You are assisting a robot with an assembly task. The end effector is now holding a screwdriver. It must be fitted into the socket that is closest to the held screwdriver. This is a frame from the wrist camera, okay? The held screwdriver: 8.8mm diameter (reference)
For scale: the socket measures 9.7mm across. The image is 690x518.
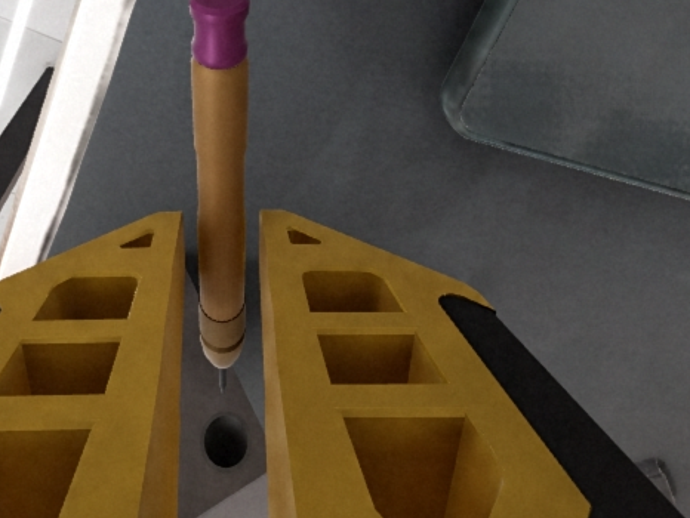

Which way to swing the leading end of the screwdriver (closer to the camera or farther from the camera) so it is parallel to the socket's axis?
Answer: closer
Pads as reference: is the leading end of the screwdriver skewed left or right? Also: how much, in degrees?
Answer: 0 degrees
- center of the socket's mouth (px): (225, 440)
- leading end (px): (223, 392)
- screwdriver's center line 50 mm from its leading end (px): (221, 236)
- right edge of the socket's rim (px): (247, 440)
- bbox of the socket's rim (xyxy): [204, 415, 247, 467]
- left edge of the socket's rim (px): (204, 441)
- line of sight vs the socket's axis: 29 degrees
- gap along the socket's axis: 14.6 mm
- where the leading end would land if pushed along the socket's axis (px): (223, 437)
